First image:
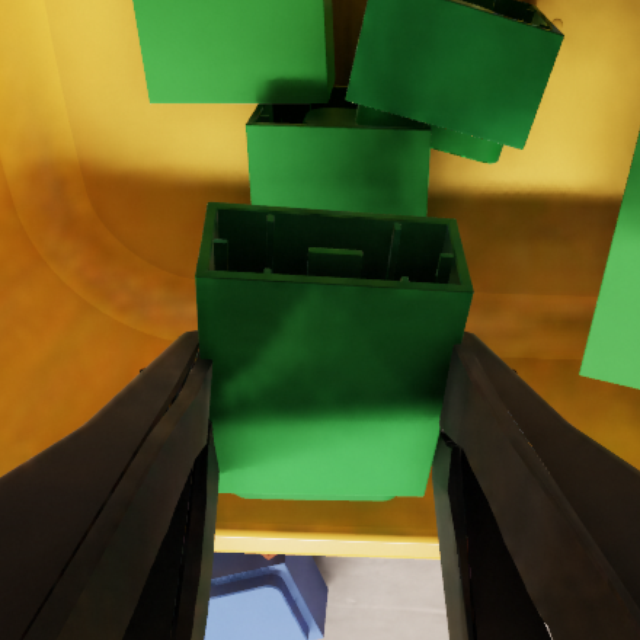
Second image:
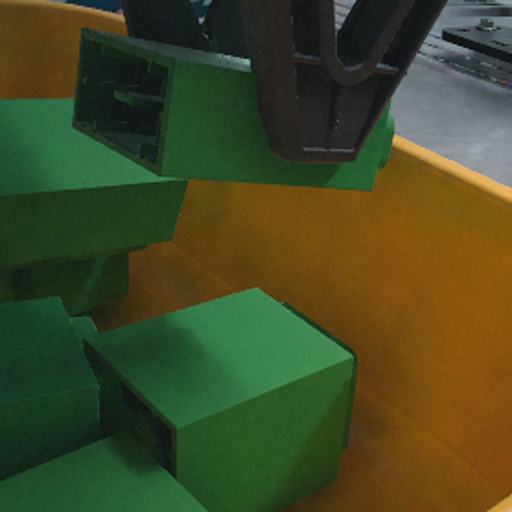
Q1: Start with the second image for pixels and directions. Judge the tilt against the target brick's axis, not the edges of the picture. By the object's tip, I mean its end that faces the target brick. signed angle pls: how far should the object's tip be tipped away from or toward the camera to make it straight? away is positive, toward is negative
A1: +11°

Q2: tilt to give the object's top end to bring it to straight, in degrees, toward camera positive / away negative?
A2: +11°

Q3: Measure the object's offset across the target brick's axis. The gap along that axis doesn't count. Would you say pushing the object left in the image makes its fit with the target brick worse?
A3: Yes

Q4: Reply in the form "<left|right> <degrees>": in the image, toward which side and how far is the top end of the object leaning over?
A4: right 6
